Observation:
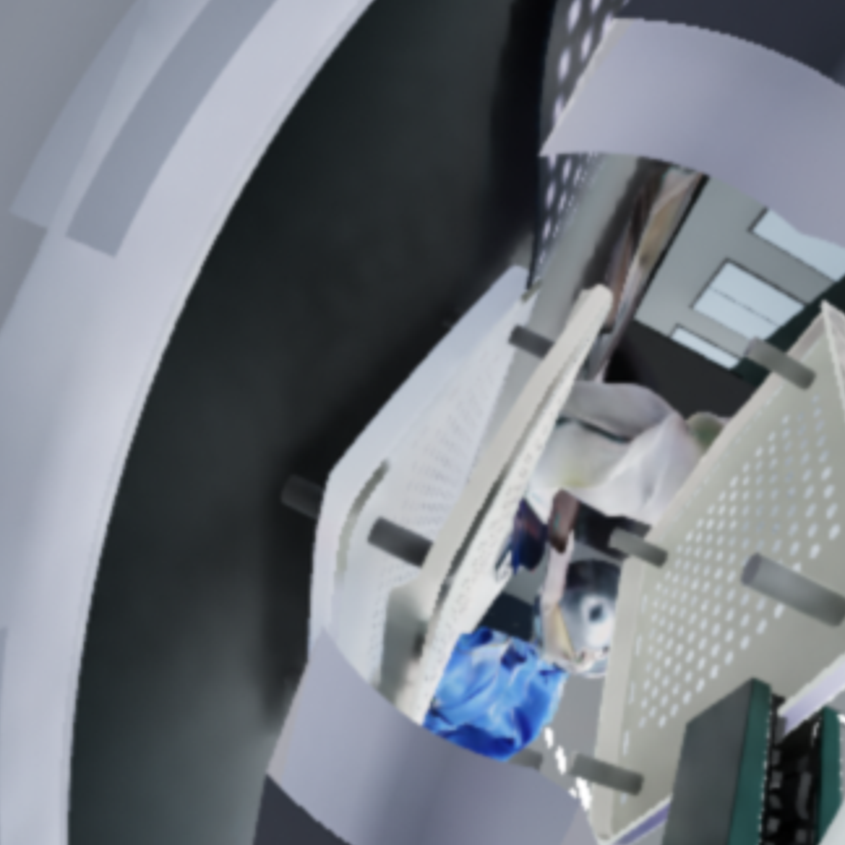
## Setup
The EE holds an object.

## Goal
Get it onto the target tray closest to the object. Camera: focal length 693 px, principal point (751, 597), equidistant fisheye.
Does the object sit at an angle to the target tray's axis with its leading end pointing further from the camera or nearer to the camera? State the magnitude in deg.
Nearer, 5°
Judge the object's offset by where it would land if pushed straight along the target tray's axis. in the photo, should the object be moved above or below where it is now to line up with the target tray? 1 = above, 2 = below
2
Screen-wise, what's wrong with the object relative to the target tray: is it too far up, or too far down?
It's too far up on the screen.
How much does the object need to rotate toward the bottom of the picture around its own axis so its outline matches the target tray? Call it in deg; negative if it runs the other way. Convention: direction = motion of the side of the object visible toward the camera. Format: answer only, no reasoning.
+6
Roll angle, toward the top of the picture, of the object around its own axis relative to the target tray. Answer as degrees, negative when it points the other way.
+6
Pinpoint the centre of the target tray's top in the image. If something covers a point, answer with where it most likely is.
(492, 541)
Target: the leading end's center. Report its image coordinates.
(659, 547)
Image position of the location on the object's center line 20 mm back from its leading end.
(728, 579)
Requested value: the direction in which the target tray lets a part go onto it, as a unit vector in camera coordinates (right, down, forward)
[-0.86, -0.40, -0.32]
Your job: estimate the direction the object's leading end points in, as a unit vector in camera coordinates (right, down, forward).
[-0.83, -0.38, -0.41]
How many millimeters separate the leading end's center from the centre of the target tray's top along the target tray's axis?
39 mm
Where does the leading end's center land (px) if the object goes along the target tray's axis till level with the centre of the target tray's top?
(514, 478)
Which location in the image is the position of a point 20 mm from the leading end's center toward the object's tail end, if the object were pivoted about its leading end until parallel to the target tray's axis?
(730, 580)
